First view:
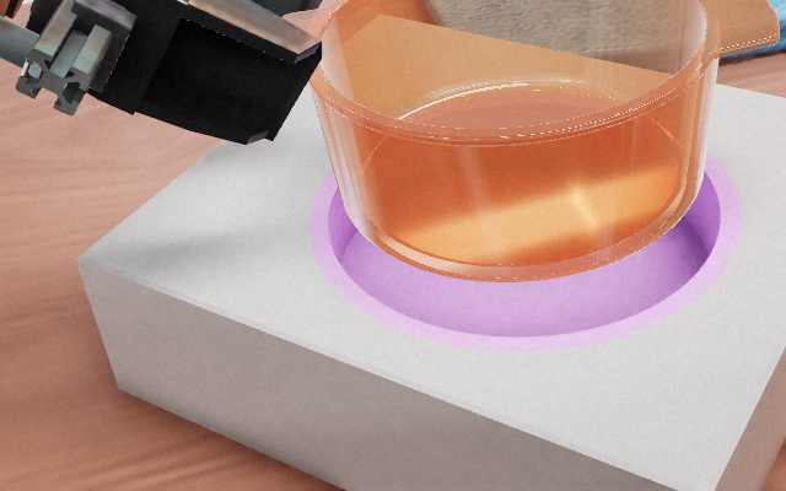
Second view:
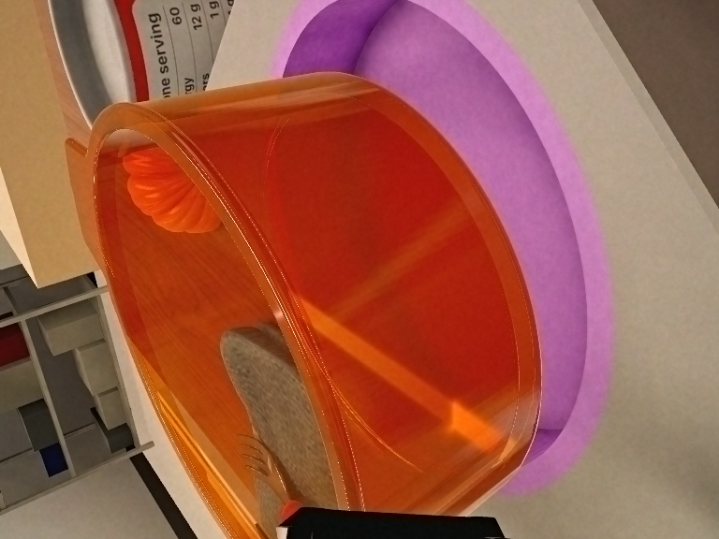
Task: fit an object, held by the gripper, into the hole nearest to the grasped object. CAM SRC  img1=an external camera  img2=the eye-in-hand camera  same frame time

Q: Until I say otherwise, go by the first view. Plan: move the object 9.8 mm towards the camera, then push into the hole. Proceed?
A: Not yet. Tilt the object's back end 2 degrees right, pivoting on its leading end. Then make that move, and slide it straight in.
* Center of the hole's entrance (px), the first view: [519, 204]
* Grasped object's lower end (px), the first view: [518, 173]
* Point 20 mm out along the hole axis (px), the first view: [518, 128]
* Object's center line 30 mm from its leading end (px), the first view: [510, 57]
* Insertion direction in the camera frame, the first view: [0.09, 0.78, 0.62]
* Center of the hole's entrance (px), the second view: [394, 247]
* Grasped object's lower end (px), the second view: [380, 289]
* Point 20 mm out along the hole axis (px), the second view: [298, 283]
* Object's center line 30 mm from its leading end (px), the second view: [239, 353]
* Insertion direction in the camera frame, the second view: [0.82, -0.31, 0.48]
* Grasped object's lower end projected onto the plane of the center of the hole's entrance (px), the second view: [386, 286]
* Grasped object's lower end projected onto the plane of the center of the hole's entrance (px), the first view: [518, 179]

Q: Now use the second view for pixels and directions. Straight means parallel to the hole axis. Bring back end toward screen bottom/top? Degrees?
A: Toward screen top, 2°

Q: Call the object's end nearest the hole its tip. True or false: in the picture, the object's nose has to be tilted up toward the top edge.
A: False
